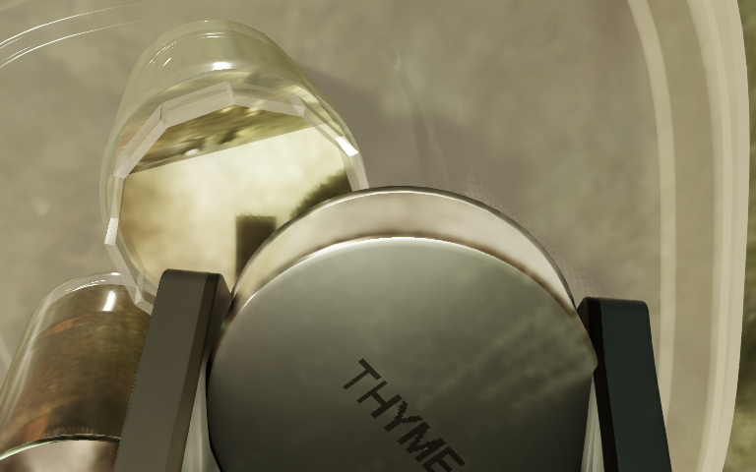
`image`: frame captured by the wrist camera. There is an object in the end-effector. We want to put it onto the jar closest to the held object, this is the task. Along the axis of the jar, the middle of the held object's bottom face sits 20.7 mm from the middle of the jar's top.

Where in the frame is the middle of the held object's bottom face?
[400, 354]
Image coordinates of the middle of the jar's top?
[246, 228]
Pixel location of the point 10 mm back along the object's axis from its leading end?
[401, 398]
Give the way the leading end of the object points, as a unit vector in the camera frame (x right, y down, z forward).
[0.02, -0.35, 0.94]
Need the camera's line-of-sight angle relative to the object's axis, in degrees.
30
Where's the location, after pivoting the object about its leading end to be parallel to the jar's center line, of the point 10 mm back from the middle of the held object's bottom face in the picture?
[423, 398]
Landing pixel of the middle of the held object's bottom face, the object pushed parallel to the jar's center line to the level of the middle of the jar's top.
[363, 285]
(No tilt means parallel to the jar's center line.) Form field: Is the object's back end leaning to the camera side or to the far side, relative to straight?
The back end leans 6° to the camera side.
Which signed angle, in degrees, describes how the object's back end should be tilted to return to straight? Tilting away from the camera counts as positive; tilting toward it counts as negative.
+6°
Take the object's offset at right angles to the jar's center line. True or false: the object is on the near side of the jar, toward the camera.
False
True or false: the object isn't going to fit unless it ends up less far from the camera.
True
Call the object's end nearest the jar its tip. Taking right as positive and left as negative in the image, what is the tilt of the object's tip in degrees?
14°
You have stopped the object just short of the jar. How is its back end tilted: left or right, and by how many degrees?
Left, 14°
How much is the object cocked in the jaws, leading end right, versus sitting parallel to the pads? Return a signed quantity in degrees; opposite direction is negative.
-2
